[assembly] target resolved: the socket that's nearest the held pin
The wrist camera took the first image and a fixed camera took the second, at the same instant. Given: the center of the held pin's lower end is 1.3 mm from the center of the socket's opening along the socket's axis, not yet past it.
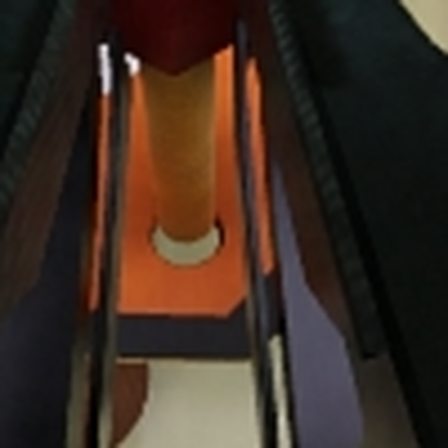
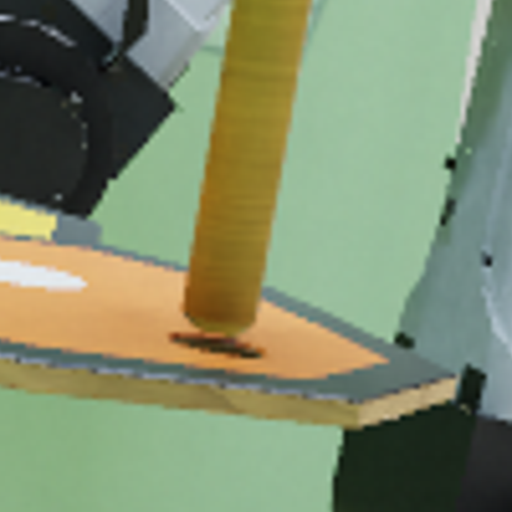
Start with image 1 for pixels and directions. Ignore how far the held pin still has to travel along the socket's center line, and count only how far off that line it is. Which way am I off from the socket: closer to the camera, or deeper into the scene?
Deeper into the scene.
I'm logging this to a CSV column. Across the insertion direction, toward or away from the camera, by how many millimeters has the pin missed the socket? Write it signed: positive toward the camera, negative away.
-1.7
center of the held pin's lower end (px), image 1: (186, 221)
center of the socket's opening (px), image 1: (186, 234)
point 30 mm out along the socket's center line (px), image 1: (184, 161)
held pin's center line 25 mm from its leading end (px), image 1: (182, 159)
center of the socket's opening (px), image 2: (217, 346)
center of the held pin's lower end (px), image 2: (216, 330)
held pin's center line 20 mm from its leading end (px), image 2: (248, 140)
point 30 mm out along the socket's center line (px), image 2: (270, 58)
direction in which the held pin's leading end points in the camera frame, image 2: [-0.17, 0.98, 0.12]
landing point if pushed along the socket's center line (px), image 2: (214, 342)
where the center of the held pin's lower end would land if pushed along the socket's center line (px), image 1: (186, 224)
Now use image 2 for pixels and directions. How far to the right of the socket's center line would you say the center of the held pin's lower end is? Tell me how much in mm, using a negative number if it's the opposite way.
-0.4
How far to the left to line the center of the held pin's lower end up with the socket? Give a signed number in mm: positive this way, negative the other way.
-0.4
